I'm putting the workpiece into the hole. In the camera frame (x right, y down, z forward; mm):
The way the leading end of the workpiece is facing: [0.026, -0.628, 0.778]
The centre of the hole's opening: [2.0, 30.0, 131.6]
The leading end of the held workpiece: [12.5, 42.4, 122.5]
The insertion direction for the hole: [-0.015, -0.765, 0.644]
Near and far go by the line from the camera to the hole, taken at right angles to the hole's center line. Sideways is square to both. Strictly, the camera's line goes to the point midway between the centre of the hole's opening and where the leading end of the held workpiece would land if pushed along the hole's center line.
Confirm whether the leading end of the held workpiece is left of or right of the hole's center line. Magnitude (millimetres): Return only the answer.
right, 10.2 mm

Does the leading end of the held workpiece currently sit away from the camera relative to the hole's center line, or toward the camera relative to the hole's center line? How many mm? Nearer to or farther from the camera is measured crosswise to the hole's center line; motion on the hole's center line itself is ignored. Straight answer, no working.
away, 1.7 mm

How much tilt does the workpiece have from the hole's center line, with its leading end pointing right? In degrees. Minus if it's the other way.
2

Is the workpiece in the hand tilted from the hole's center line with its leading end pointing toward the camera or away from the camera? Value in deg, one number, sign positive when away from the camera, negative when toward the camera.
11
